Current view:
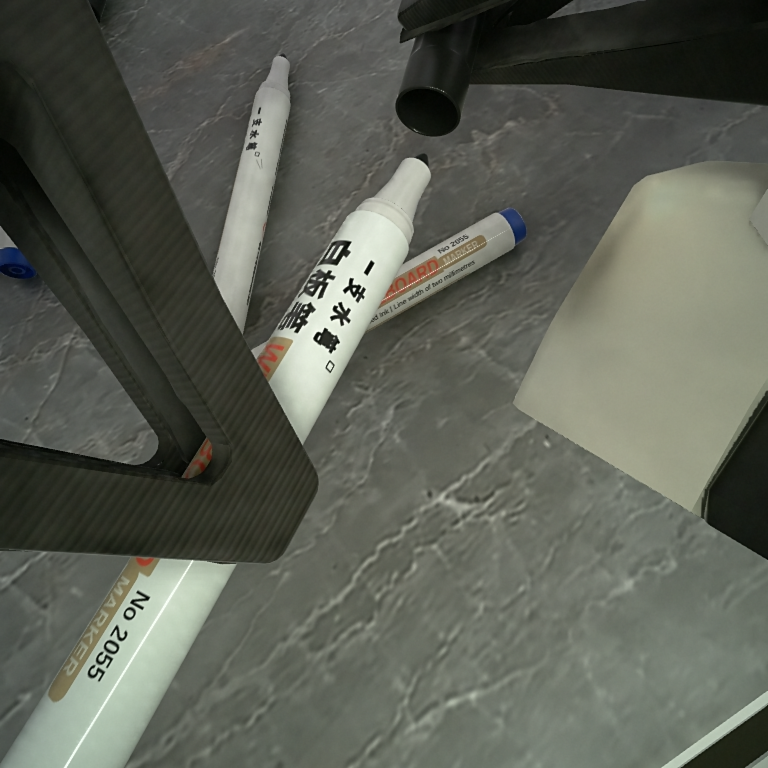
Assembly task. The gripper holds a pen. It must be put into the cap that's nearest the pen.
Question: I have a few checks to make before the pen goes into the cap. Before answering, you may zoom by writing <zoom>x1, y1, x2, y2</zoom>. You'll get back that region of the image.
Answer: <zoom>300, 40, 540, 280</zoom>
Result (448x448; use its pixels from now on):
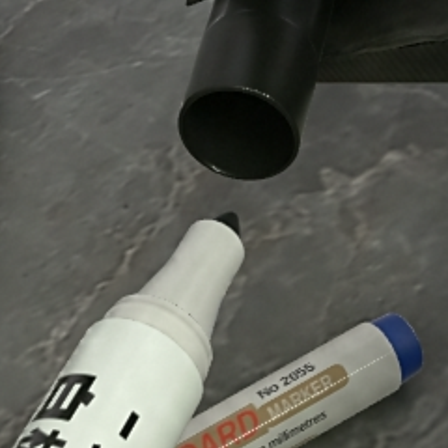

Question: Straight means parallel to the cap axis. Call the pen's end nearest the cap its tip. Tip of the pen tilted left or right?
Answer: Right

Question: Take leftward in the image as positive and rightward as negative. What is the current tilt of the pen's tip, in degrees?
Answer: -12°

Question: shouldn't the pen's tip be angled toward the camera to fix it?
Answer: yes

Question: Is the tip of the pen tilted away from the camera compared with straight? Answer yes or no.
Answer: yes

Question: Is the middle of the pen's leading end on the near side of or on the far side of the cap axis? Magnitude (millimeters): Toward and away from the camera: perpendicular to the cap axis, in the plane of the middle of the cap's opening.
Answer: 2 mm to the far side

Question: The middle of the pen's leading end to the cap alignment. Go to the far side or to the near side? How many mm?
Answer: 2 mm to the near side

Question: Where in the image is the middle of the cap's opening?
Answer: (237, 136)

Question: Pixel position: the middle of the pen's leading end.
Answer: (233, 215)

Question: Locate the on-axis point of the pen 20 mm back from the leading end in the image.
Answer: (158, 342)

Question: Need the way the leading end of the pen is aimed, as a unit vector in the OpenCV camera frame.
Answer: [0.42, -0.82, 0.38]

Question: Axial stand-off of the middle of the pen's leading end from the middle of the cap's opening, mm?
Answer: 8 mm

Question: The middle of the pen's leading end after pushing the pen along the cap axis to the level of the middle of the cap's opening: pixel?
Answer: (249, 155)
